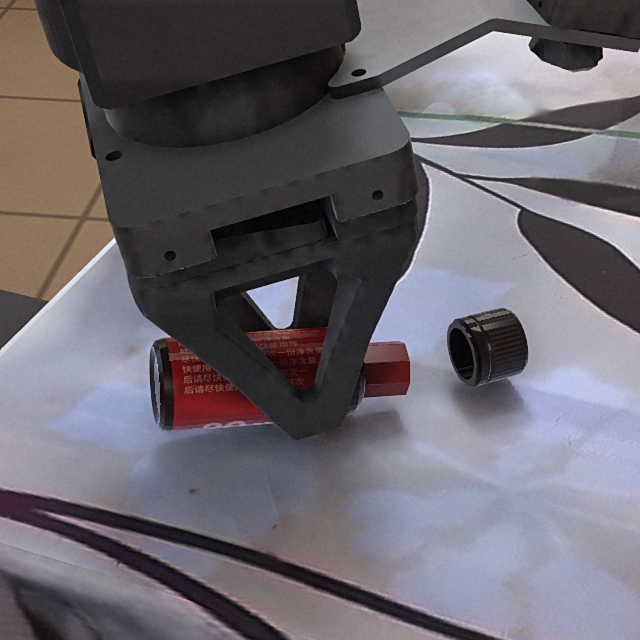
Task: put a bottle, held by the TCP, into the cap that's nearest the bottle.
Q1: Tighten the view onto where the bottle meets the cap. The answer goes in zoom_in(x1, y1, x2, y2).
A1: zoom_in(280, 260, 560, 540)
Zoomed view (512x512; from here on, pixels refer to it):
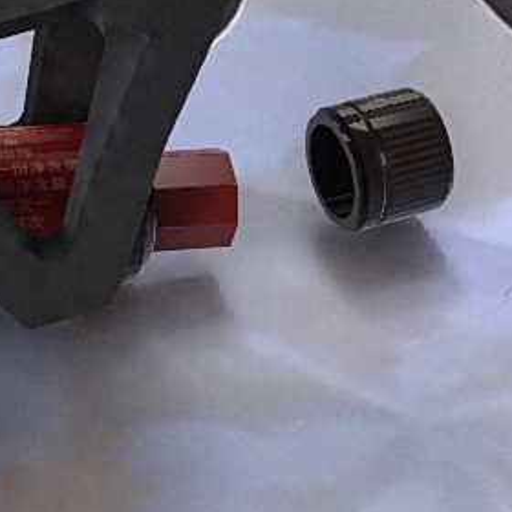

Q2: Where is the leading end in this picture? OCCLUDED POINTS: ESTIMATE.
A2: (224, 196)

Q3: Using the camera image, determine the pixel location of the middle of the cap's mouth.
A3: (332, 171)

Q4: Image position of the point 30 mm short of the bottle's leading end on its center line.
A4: (31, 210)

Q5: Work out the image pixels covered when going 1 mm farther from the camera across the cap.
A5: 2.5

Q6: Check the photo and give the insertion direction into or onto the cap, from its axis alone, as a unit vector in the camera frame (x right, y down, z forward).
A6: [0.93, -0.23, 0.30]

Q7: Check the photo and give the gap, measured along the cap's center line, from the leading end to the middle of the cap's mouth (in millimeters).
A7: 18 mm

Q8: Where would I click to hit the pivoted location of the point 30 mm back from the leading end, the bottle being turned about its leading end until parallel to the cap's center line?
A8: (40, 244)

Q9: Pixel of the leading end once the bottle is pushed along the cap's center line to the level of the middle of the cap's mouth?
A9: (331, 169)

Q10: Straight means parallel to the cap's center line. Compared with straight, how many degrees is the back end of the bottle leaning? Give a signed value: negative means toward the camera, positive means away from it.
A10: +3°

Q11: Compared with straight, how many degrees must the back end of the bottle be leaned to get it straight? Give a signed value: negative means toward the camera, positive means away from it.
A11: -3°

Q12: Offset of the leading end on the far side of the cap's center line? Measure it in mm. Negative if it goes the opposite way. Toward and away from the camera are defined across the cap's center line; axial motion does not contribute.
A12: 0
